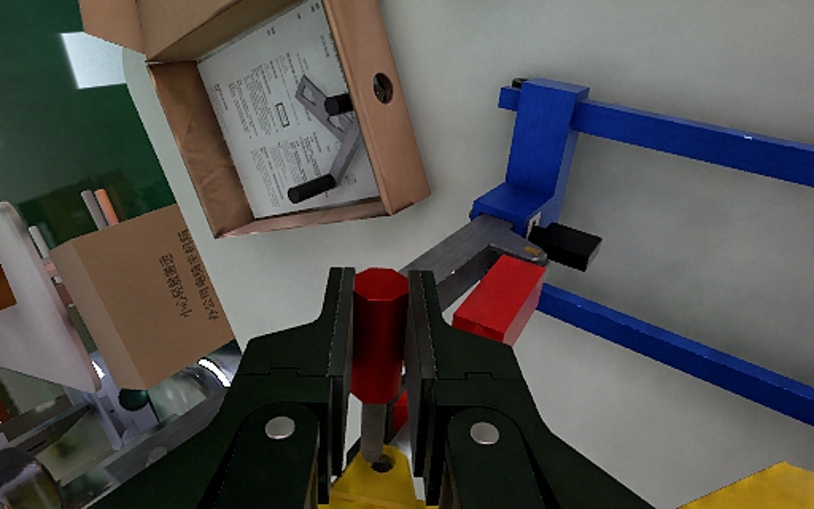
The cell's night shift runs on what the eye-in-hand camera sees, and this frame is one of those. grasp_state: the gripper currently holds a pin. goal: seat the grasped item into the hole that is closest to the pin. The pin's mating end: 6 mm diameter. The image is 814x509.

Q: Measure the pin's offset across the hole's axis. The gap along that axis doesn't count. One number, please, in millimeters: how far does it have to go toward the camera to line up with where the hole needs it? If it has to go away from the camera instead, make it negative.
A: -7 mm

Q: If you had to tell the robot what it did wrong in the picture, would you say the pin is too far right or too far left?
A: I'd say it's too far left.

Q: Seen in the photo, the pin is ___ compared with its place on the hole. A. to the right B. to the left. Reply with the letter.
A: B

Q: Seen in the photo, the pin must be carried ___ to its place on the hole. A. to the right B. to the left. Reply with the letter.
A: A

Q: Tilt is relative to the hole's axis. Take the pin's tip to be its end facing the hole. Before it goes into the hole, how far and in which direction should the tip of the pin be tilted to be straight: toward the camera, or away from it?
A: 3° toward the camera

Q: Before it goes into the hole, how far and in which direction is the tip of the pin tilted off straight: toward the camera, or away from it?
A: 3° away from the camera
